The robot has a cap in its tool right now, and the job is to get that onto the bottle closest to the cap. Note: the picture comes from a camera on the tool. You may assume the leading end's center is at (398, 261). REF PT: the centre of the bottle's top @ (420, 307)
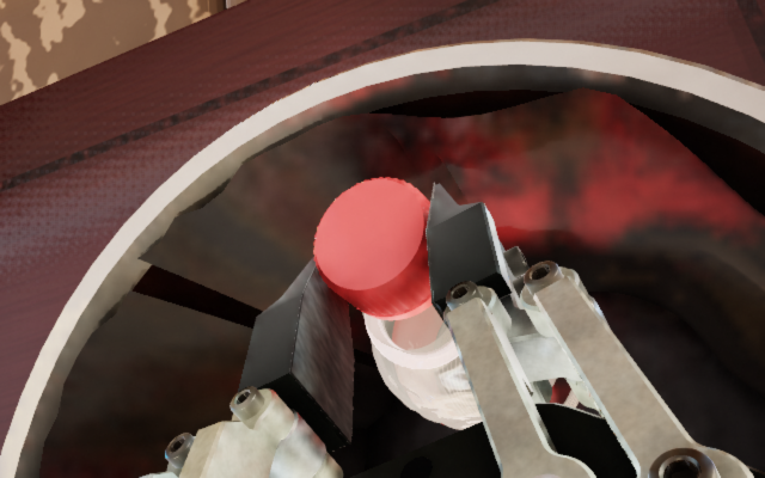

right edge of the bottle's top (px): (480, 303)
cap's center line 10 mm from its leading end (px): (381, 245)
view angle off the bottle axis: 19.7°
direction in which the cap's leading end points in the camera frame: [0.42, 0.39, 0.82]
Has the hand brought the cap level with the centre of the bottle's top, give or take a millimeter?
no
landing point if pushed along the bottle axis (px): (419, 276)
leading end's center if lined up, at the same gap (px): (399, 294)
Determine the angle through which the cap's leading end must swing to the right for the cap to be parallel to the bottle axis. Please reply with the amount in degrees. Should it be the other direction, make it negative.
-5.2
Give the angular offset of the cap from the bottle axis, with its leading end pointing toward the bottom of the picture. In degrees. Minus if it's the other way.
+7.9
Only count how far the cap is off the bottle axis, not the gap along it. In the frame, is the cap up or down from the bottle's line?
It's up from the line in the frame.
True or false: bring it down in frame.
True
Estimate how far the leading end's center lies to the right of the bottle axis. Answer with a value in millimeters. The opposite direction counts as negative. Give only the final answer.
-0.2
